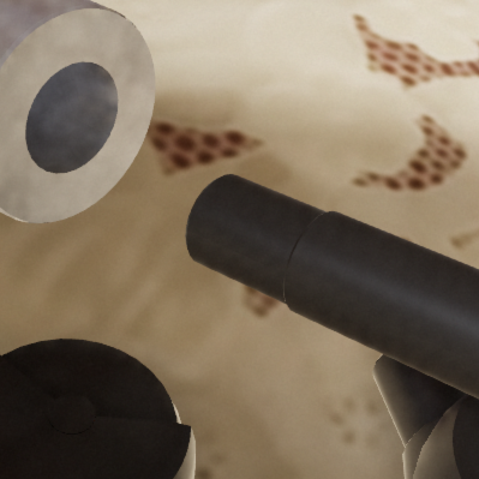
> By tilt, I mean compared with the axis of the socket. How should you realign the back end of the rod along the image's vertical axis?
Tilt it down
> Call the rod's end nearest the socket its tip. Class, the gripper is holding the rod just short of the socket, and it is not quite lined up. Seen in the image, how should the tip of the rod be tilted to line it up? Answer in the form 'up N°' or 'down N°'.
up 3°
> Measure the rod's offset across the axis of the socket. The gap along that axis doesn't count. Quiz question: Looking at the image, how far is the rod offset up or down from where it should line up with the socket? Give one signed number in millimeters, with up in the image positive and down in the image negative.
-3.5 mm
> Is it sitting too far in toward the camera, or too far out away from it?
Too far out away from it
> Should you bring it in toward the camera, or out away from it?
In toward the camera
